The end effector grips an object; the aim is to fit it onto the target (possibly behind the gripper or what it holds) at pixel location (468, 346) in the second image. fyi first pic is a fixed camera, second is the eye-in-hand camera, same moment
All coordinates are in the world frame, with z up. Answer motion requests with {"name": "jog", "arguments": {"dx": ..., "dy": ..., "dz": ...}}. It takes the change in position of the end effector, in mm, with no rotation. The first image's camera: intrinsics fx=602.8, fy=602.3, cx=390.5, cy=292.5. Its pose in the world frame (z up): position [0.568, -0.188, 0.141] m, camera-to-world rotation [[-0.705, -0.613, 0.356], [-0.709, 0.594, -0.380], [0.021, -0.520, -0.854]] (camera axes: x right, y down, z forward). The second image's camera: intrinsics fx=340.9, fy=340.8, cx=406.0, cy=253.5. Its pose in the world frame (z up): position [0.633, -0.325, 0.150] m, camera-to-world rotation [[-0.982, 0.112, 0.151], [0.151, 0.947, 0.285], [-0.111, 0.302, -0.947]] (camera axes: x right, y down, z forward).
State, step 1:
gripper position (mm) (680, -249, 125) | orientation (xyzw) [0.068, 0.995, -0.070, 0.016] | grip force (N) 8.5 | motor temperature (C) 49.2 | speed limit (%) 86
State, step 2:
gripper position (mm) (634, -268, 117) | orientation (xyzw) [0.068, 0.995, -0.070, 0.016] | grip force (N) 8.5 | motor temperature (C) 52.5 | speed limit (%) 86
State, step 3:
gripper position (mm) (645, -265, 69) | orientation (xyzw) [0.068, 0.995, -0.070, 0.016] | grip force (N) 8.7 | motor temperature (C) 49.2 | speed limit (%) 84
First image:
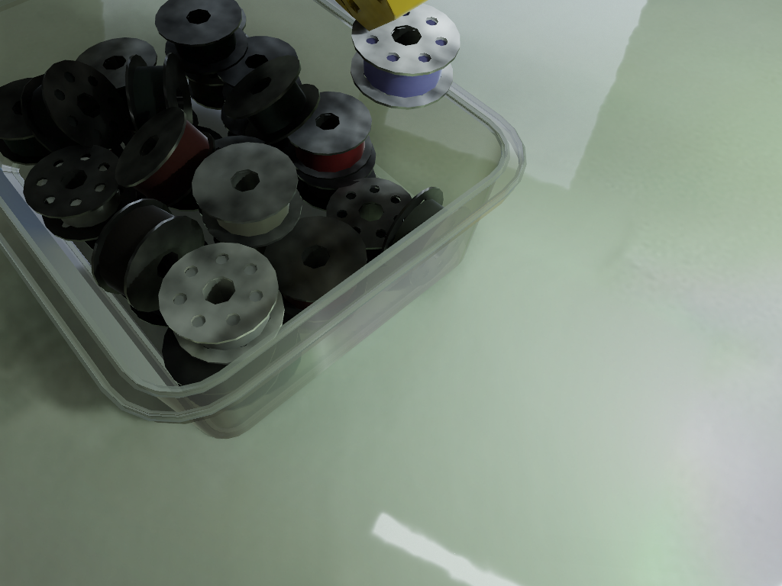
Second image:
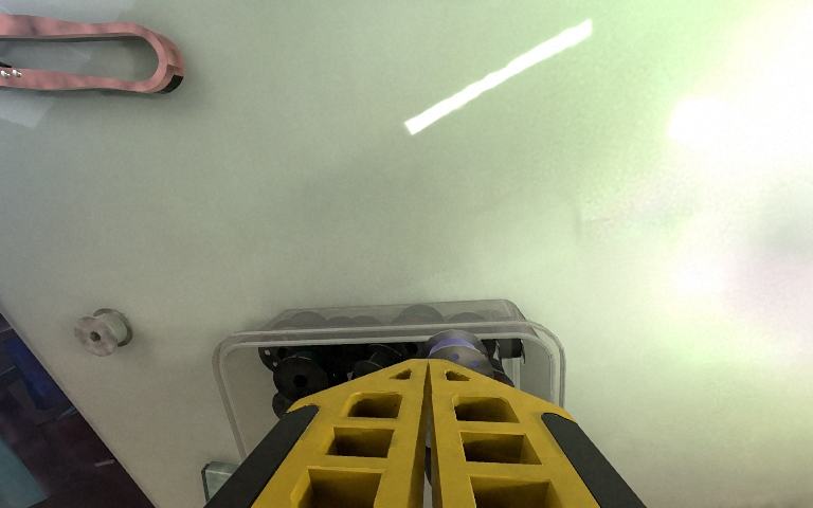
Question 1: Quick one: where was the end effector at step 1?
(680, -249, 125)
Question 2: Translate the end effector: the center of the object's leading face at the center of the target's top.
{"name": "jog", "arguments": {"dx": -5, "dy": 14, "dz": -28}}
